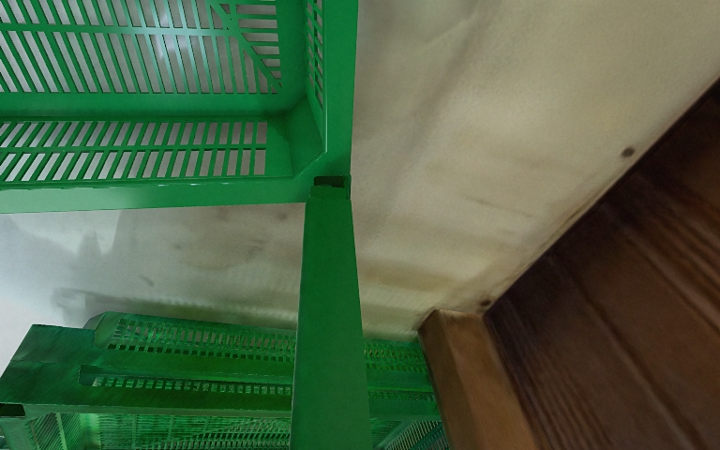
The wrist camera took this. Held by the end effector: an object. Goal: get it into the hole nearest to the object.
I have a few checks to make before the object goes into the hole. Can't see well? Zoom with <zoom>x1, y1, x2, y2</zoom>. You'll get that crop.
<zoom>240, 130, 390, 280</zoom>
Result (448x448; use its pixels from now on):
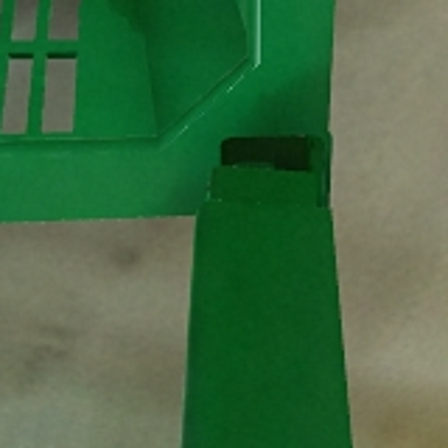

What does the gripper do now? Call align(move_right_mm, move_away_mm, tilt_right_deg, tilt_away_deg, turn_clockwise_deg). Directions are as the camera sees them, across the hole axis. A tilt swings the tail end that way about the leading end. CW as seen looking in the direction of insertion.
align(2.7, 1.0, 4, 1, -5)
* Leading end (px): (258, 210)
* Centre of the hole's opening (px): (272, 179)
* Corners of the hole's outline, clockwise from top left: (220, 138), (324, 135), (320, 217), (222, 221)
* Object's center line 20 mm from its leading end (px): (259, 295)
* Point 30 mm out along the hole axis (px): (289, 304)
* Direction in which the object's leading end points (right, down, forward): [-0.07, -0.64, 0.76]
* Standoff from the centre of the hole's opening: 8.8 mm
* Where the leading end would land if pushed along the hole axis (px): (254, 176)
